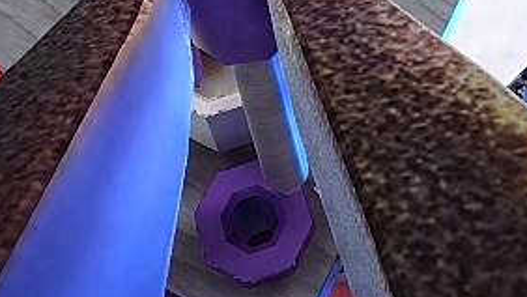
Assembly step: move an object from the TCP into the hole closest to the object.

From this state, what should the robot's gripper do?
Tilt the object's back end 14° toward the camera, pivoting on its bottom. Shift the object 7.0 mm left and 1.6 mm toward the camera. Then slide it straight in.
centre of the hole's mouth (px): (253, 219)
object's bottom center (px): (289, 182)
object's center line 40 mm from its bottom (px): (247, 28)
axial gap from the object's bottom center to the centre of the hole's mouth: 6.9 mm
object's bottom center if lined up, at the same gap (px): (249, 207)
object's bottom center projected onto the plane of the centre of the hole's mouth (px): (292, 194)
